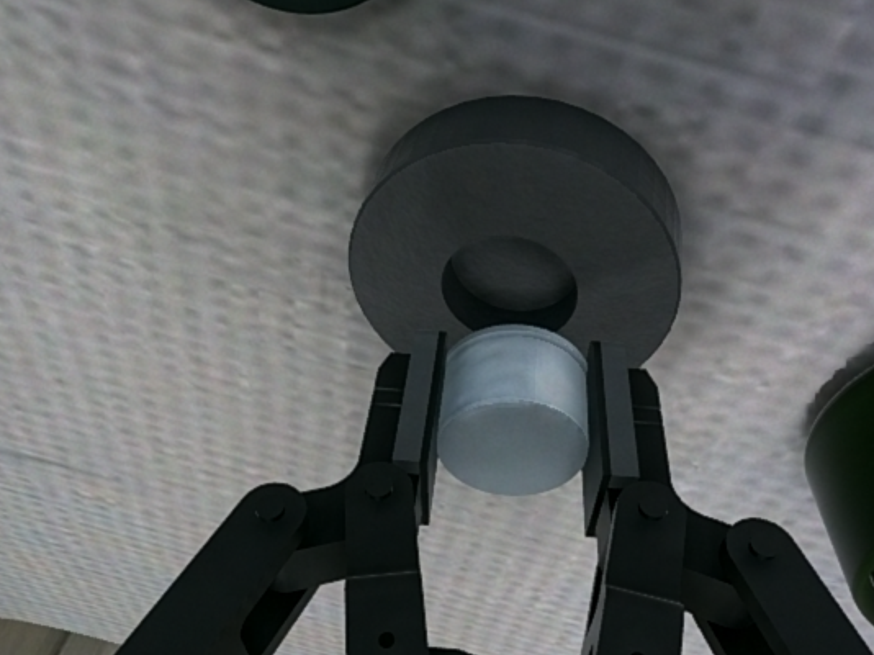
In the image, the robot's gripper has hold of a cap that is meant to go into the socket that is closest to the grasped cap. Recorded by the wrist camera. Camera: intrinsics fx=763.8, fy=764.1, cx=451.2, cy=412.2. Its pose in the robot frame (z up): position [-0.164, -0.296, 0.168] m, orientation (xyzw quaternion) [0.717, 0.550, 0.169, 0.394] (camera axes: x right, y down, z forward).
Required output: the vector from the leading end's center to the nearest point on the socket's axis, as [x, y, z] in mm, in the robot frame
[-1.5, -5.5, 0.0]
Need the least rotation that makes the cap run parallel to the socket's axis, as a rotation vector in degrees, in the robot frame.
[7, -1, 0]
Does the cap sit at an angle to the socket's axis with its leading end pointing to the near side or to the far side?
Far side
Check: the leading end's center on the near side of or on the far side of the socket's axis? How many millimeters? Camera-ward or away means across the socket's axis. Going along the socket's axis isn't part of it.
Near side, 0.9 mm
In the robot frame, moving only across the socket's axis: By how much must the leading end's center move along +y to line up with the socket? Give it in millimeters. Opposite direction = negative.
-5.5
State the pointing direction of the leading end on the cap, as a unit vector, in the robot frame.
[-0.01, -0.11, -0.99]
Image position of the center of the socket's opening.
[508, 292]
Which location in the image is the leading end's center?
[514, 380]
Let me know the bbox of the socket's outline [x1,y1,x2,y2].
[440, 235, 577, 342]
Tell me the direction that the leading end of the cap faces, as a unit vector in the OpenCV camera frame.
[0.08, -0.74, 0.66]
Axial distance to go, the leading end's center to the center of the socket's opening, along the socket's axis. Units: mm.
30.0 mm
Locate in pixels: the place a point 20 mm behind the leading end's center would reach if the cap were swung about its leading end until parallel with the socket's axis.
[501, 448]
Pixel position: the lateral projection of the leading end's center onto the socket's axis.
[489, 377]
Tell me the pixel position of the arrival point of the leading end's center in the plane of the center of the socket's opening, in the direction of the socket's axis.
[530, 294]
